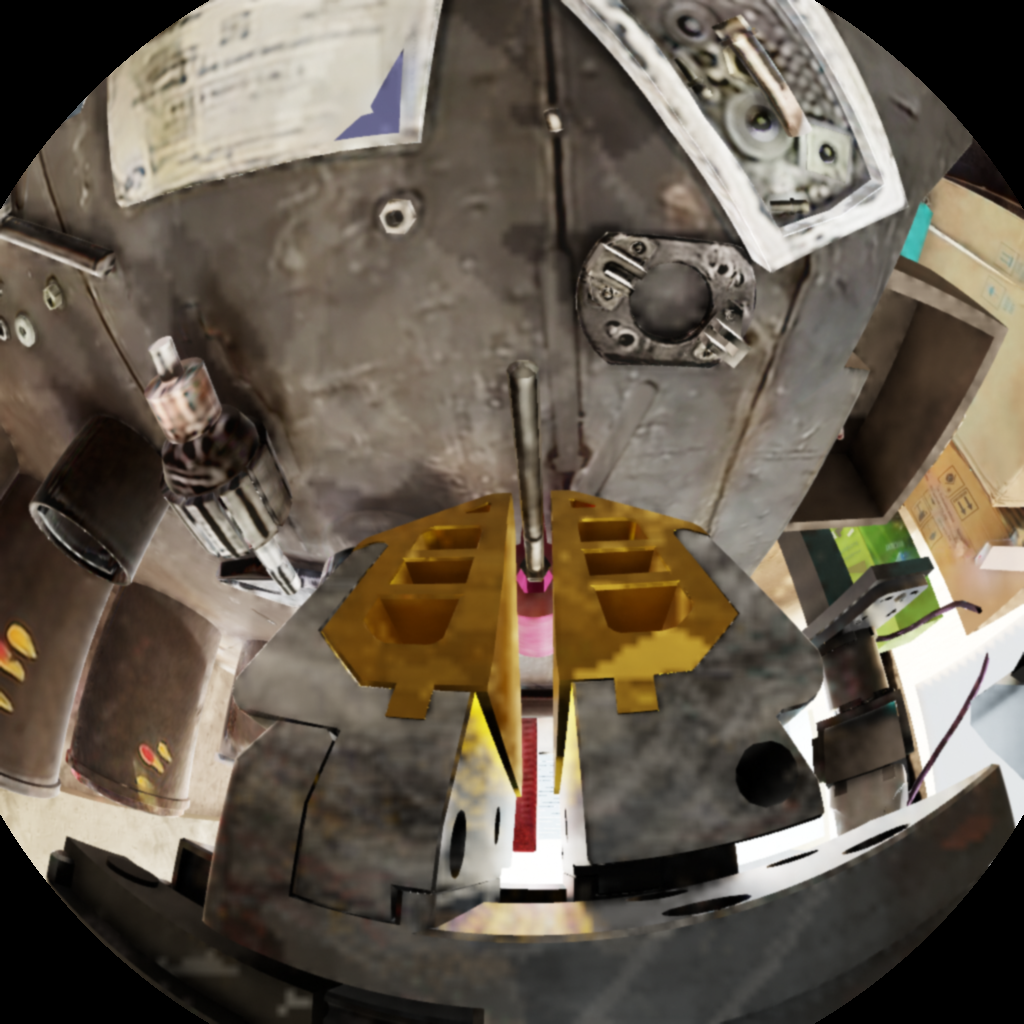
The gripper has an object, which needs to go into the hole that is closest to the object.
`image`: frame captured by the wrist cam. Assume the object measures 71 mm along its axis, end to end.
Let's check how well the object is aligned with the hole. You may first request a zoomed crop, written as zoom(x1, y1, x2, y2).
zoom(480, 500, 610, 630)
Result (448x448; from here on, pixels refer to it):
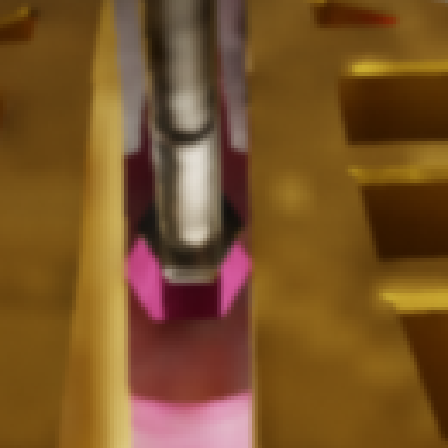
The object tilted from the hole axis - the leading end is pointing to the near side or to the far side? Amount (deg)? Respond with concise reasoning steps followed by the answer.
Leading end at (191, 248)
30 mm back along its center line: (179, 51)
If it were straight, that would be at (178, 19)
The difference has a component of 30.9 px to the near side
At about 11.78 px/mm, that's 30.9 / 11.78 = 2.6 mm
Its back end leans asin(2.6 / 30) = 5° that way, so its leading end points to the far side
Answer: far side, 5 degrees
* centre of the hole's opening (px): (187, 266)
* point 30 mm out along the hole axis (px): (173, 46)
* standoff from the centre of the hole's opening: 2.5 mm
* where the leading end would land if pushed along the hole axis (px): (192, 264)
